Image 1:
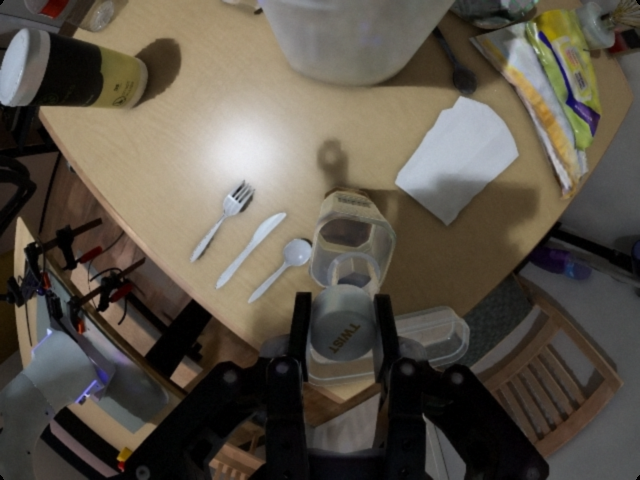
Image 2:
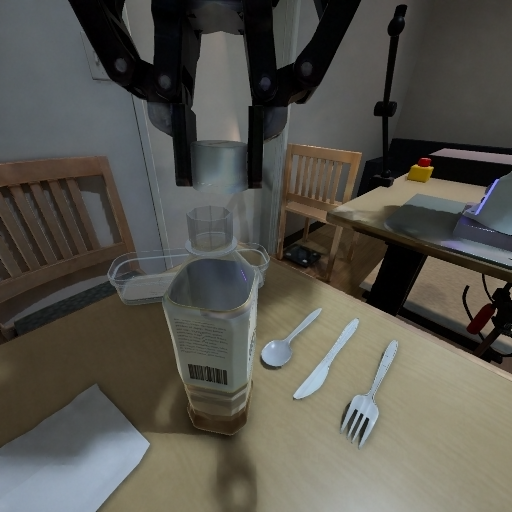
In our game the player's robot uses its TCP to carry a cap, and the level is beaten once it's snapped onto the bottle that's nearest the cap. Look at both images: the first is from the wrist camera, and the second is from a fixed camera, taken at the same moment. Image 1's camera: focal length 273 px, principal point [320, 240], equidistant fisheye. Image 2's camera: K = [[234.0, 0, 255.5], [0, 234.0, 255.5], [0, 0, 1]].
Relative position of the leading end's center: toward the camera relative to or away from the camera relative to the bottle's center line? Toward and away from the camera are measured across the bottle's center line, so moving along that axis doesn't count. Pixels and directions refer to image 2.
away
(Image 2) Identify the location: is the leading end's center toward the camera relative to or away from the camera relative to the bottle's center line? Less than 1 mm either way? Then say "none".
away
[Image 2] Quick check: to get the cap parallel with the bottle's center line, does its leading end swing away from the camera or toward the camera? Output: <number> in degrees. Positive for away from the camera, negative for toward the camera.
-1
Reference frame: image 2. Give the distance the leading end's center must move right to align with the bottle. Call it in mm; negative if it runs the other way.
-7.6
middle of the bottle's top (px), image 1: [355, 292]
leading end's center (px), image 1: [342, 311]
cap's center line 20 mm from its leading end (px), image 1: [342, 336]
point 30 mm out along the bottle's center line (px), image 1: [359, 324]
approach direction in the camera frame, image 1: [0.06, -0.31, 0.95]
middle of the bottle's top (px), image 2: [209, 212]
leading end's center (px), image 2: [221, 185]
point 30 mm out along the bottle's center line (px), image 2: [205, 157]
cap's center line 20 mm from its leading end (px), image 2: [220, 146]
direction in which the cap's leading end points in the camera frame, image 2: [-0.04, 0.85, 0.53]
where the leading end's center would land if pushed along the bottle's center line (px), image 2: [222, 210]
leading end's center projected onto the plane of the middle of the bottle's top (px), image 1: [342, 297]
